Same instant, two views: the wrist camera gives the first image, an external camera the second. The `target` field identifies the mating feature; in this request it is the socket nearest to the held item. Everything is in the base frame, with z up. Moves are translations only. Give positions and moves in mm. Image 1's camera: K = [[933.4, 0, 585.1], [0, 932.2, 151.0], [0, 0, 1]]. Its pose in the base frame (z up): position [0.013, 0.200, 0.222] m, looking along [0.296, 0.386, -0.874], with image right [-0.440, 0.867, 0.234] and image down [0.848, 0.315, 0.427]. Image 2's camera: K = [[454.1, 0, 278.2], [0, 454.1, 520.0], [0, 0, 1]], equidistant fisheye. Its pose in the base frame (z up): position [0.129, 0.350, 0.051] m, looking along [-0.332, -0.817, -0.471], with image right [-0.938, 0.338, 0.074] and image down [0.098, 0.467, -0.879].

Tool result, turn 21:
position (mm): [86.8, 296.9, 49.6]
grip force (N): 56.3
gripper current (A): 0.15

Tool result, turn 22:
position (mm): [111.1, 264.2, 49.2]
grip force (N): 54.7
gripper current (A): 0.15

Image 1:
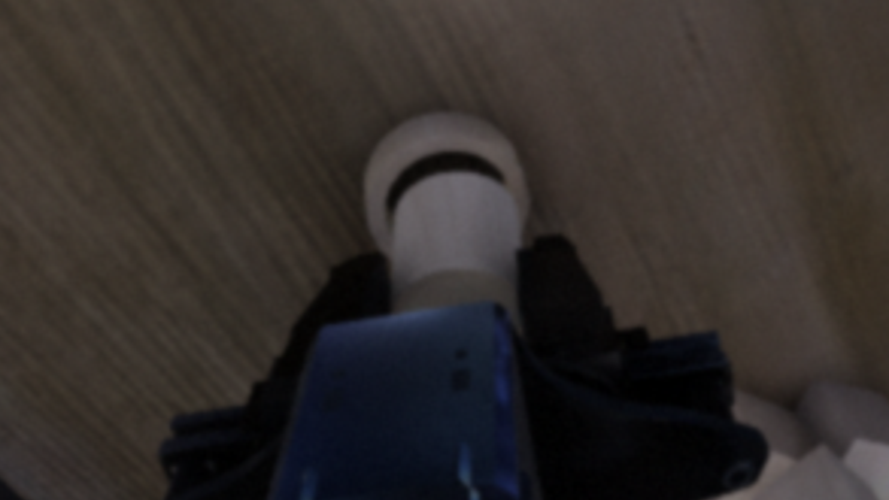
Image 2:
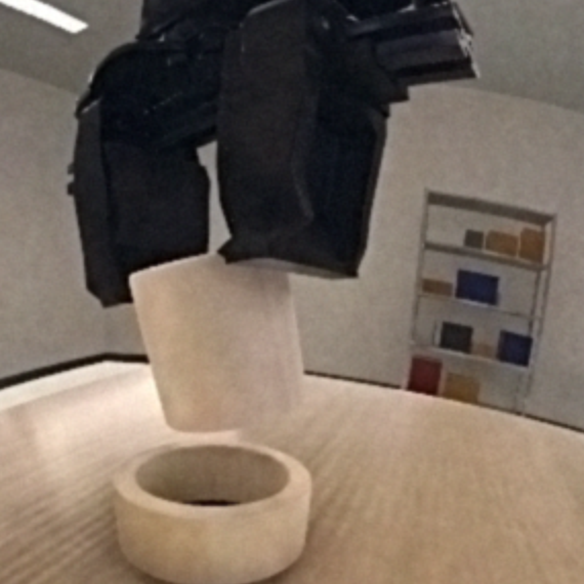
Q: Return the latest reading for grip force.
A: 54.7 N
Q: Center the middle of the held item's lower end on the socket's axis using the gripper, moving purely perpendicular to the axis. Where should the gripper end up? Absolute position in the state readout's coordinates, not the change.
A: [115.9, 266.0, 49.2]
